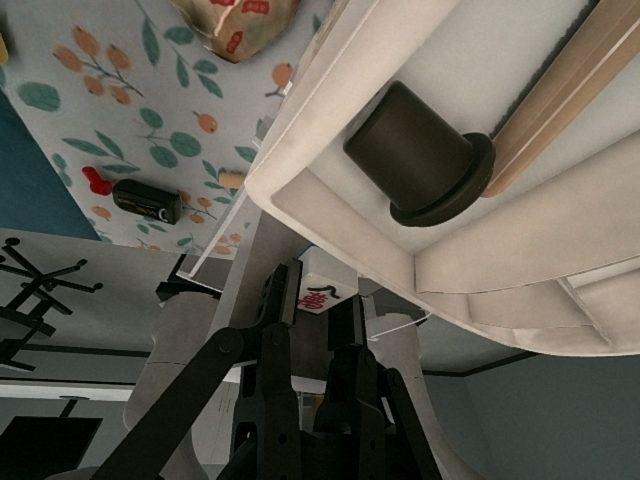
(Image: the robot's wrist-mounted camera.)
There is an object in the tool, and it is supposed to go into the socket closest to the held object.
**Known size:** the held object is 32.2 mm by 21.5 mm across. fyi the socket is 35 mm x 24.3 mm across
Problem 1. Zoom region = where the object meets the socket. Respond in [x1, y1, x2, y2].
[260, 250, 370, 360]
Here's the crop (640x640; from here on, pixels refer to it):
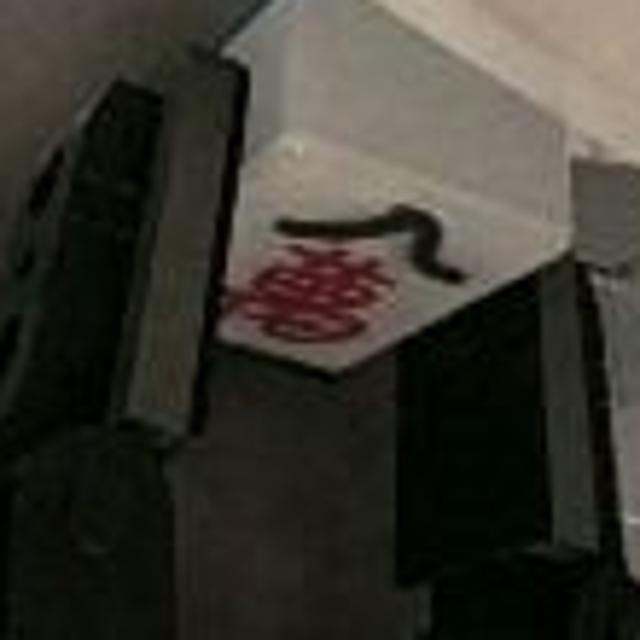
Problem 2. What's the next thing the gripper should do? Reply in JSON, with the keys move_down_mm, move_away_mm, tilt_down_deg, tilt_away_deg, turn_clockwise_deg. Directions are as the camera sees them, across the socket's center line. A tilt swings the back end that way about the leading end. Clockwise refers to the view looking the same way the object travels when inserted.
{"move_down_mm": -0.4, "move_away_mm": 1.5, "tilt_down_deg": 1, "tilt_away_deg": 7, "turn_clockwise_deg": 0}
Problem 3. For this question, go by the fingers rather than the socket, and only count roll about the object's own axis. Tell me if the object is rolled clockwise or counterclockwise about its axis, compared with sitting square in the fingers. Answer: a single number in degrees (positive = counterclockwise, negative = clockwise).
1
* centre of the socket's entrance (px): [224, 251]
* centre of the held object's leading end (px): [228, 252]
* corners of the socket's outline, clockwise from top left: [110, 113], [341, 210], [339, 389], [79, 302]
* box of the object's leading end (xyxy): [86, 129, 348, 376]
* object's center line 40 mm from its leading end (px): [428, 108]
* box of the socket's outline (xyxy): [79, 113, 341, 389]
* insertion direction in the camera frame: [-0.62, 0.53, 0.58]
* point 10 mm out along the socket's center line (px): [274, 217]
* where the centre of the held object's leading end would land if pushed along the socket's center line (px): [218, 259]
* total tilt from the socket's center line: 7°
